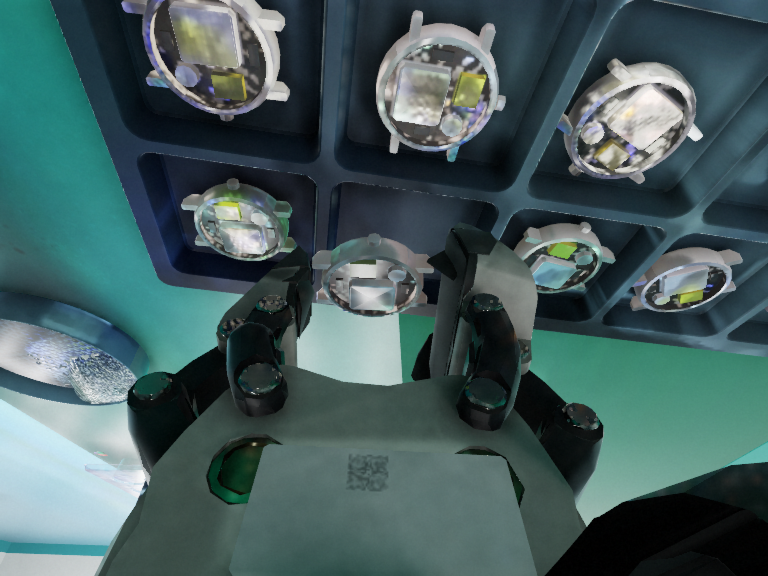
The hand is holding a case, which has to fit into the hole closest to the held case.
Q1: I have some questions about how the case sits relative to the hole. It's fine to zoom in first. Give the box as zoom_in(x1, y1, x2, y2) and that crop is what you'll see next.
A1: zoom_in(120, 10, 550, 440)
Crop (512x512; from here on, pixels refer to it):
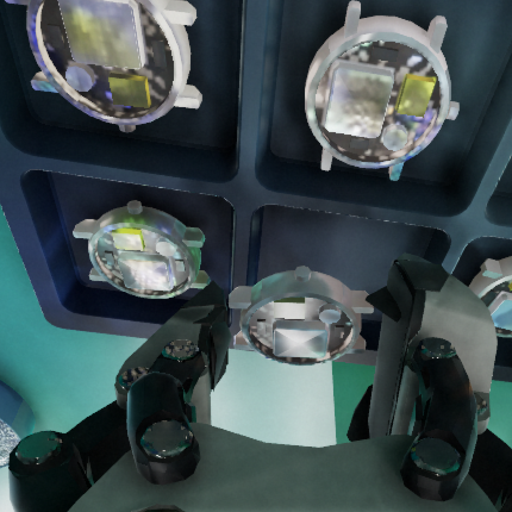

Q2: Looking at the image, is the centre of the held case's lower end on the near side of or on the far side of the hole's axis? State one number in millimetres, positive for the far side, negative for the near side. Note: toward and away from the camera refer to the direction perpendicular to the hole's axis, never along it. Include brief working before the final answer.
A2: Leading end at (301, 308), hole at (337, 289)
Gap along the axis ≈ 16.0 mm
Pushed straight in, it lands at (303, 272)
Its miss has a component of 15.1 px to the near side
Scale that way ≈ 2.07 px/mm
Offset = 15.1 / 2.07 = 7.3 mm
So: -7.3

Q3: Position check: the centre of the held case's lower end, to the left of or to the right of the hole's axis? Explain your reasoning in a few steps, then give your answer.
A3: Leading end at (301, 308), hole at (337, 289)
Gap along the axis ≈ 16.0 mm
Pushed straight in, it lands at (303, 272)
Its miss has a component of 33.9 px left
Scale that way ≈ 2.94 px/mm
Offset = 33.9 / 2.94 = 11.5 mm
So: Left

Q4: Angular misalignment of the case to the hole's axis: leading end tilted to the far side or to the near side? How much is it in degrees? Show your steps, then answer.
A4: Leading end at (301, 308)
10 mm back along its center line: (300, 333)
If it were straight, that would be at (299, 333)
The difference has a component of 0.1 px to the far side
At about 2.06 px/mm, that's 0.1 / 2.06 = 0.0 mm
Its tail end leans asin(0.0 / 10) = 0° that way
So: 0°
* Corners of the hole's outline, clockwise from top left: (253, 202), (456, 232), (398, 353), (243, 333)
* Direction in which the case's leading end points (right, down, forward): [0.01, -0.78, 0.63]
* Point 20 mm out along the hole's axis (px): (336, 334)
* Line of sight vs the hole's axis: 46°
